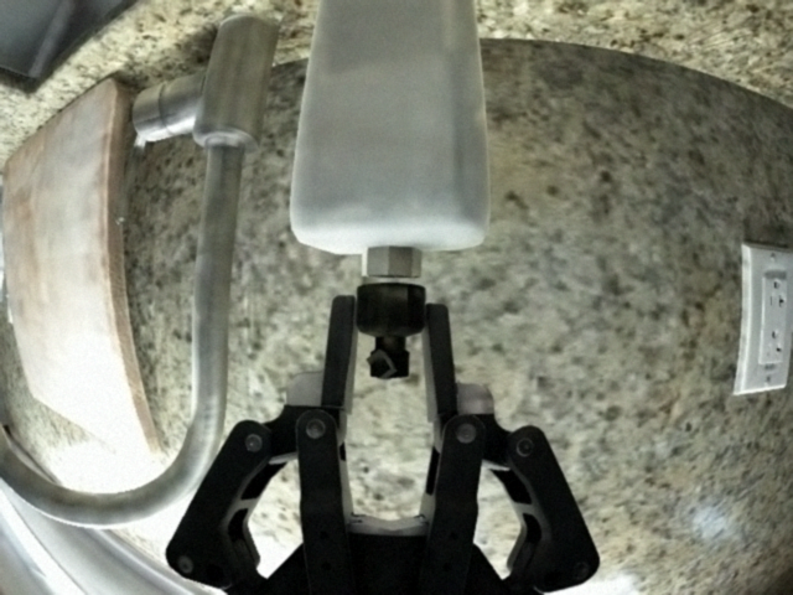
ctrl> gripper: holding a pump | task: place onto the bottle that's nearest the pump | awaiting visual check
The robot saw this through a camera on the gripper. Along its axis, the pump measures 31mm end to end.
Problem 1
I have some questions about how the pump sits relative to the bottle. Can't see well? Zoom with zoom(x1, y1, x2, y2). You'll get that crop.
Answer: zoom(330, 250, 470, 390)
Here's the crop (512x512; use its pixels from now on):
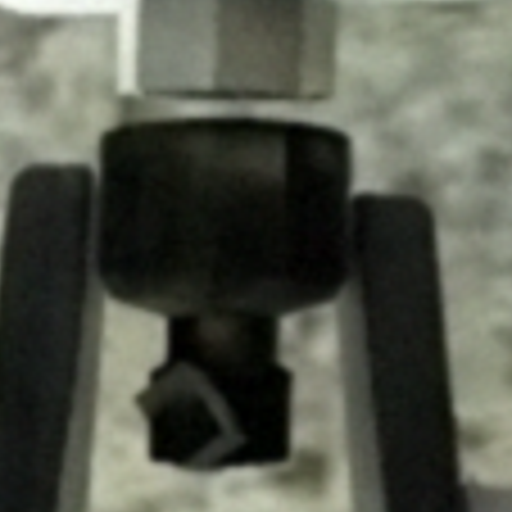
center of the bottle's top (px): x=225, y=95
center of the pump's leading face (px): x=226, y=135
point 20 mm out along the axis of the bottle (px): x=219, y=315
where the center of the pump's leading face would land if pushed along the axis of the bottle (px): x=228, y=97

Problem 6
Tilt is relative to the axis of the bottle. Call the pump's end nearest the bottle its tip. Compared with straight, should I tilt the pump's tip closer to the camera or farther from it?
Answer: Closer to the camera.
